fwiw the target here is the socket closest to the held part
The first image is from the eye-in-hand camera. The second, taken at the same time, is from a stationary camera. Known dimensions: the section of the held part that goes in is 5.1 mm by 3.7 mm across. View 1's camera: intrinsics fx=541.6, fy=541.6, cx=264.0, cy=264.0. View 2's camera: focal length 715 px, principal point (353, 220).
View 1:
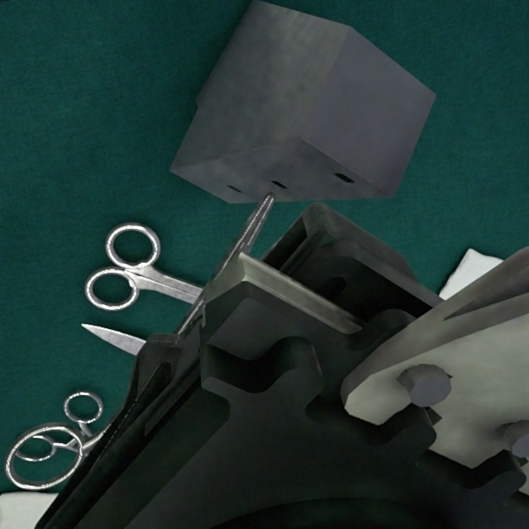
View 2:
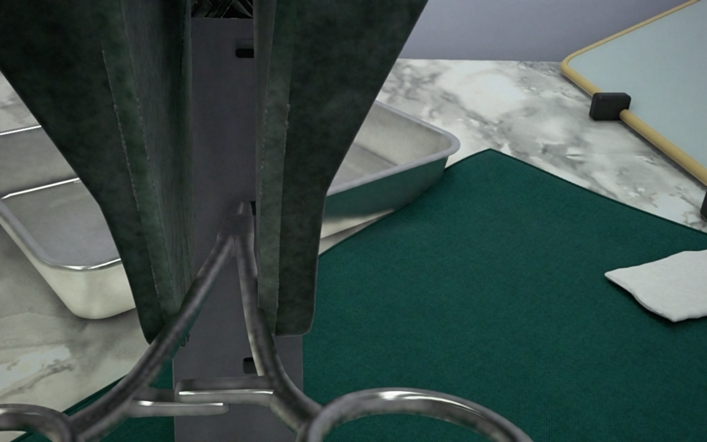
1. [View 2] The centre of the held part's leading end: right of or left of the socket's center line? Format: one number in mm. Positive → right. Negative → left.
-1.6

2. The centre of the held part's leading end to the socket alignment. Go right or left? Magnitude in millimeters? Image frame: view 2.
Right, 1.6 mm

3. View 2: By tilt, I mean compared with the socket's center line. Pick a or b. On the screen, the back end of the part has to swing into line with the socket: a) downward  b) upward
b

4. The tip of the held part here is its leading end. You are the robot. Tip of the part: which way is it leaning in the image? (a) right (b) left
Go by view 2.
a

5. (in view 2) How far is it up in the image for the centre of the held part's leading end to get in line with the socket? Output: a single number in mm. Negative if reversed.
-1.5

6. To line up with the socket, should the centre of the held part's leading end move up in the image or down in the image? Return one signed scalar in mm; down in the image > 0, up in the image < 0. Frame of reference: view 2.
1.5
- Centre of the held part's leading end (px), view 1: (272, 192)
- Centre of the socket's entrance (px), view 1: (279, 184)
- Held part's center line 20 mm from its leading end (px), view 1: (242, 242)
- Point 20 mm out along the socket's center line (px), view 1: (256, 236)
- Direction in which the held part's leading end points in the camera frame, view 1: [0.51, -0.86, -0.03]
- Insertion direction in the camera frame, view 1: [0.40, -0.91, 0.10]
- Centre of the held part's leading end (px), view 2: (243, 204)
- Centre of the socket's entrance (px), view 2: (250, 209)
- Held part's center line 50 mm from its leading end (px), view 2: (229, 263)
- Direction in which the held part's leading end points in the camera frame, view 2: [-0.10, -0.24, 0.97]
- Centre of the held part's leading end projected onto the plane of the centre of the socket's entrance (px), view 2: (243, 203)
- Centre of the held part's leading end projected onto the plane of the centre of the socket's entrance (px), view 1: (277, 182)

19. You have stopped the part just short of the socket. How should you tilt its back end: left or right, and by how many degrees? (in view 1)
Right, 7°

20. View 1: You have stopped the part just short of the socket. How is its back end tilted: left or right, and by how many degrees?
Left, 7°

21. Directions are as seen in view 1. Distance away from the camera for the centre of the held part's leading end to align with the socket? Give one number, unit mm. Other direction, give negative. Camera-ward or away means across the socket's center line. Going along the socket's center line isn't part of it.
2.0

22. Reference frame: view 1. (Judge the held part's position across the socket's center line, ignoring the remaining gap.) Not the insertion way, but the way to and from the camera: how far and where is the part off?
2.0 mm too close to the camera
